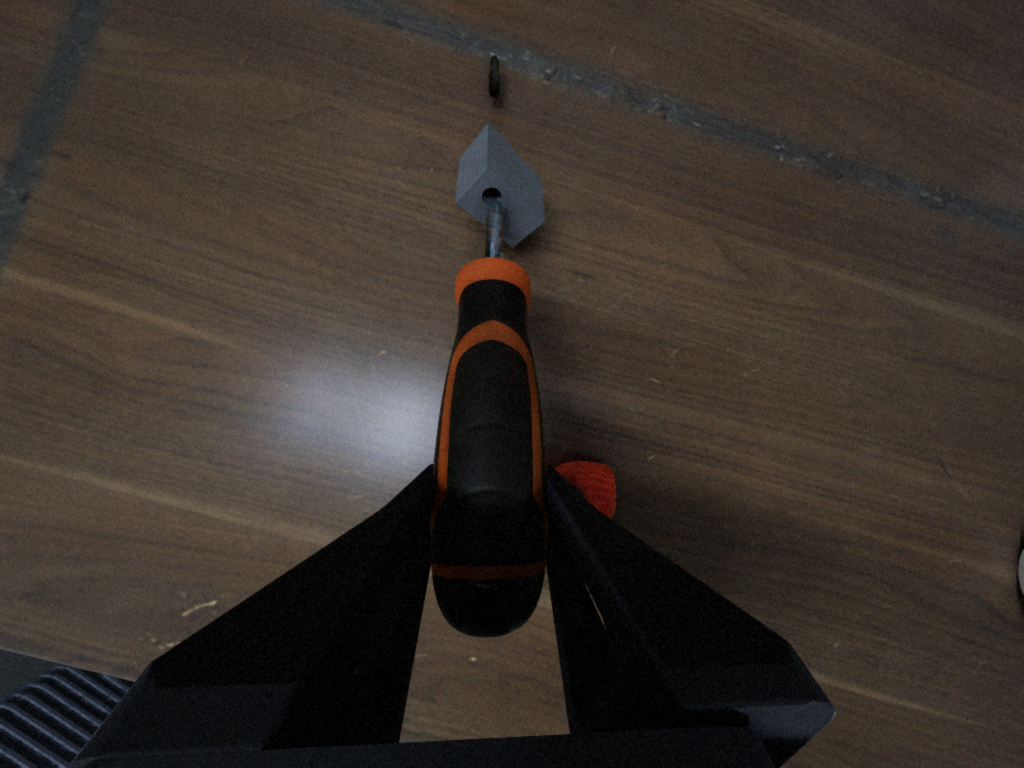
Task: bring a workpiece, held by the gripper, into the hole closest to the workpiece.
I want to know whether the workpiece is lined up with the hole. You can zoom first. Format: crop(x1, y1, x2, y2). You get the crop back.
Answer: crop(440, 170, 540, 270)
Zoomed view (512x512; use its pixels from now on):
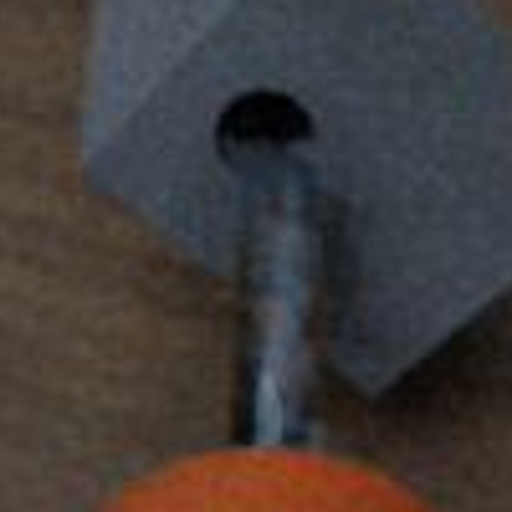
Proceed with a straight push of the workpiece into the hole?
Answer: Not yet. Shift the workpiece 2 mm left and 2 mm to the near side. Then slide it straight in.
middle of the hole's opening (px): (265, 138)
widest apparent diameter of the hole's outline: 102 px
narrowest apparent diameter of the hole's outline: 94 px
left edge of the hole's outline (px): (215, 135)
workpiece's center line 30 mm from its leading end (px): (277, 417)
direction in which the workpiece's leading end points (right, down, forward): [-0.01, -0.91, 0.41]
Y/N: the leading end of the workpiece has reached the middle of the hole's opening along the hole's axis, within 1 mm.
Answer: no
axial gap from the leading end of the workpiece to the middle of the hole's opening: 4 mm
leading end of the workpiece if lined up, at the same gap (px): (264, 168)
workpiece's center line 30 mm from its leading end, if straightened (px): (276, 418)
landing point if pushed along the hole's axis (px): (281, 159)
